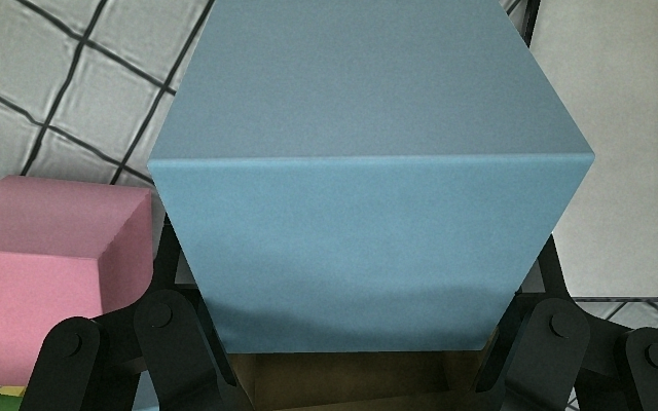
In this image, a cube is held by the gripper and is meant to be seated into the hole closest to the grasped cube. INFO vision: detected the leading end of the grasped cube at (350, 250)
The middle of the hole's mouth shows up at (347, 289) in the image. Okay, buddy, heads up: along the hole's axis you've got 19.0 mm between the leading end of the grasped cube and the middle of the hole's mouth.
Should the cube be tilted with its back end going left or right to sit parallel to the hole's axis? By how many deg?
0.7 deg right
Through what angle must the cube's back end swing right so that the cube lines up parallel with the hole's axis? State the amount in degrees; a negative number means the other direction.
0.7
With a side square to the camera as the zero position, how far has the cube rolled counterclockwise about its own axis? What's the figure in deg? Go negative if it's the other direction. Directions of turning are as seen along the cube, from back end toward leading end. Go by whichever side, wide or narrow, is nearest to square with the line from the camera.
3.2
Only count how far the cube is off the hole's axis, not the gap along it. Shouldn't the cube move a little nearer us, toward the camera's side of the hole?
Yes
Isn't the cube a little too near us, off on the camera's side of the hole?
No
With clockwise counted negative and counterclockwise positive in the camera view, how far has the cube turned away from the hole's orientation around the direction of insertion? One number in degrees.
-5.6°
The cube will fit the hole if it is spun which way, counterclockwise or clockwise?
counterclockwise
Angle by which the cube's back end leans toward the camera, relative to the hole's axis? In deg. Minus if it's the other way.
-1.3
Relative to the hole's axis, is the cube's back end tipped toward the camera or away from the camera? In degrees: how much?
1.3 deg away
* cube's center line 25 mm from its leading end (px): (352, 198)
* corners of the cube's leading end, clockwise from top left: (256, 177), (439, 175), (483, 354), (226, 355)
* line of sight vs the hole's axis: 30.4 deg
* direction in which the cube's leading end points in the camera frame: [0.02, 0.68, 0.73]
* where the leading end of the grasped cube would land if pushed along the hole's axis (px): (348, 281)
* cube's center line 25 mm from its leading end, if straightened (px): (352, 200)
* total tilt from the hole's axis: 1.5 deg
